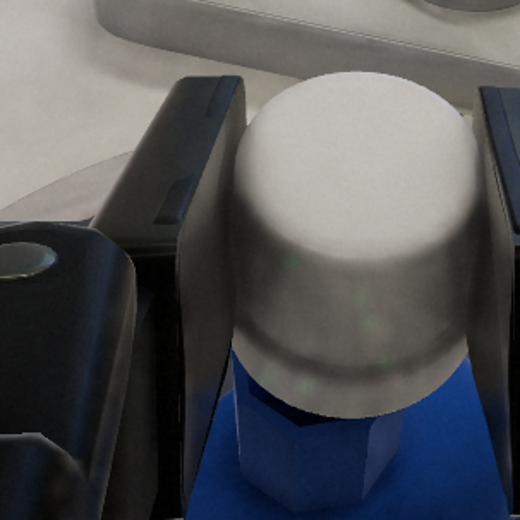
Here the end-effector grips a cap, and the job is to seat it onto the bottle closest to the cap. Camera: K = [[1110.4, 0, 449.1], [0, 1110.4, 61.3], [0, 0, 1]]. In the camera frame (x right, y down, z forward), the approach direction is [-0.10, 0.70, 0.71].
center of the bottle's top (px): (319, 354)
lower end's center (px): (352, 300)
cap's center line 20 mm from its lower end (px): (359, 177)
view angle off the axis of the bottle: 30°
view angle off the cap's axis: 32°
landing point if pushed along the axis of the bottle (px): (347, 371)

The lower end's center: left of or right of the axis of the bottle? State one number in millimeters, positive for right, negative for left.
+3.2

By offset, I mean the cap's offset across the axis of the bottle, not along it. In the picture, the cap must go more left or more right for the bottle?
More left

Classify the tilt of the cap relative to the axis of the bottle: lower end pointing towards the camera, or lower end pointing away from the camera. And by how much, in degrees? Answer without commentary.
away, 1°

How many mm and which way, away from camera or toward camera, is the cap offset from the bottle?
2.0 mm toward the camera.
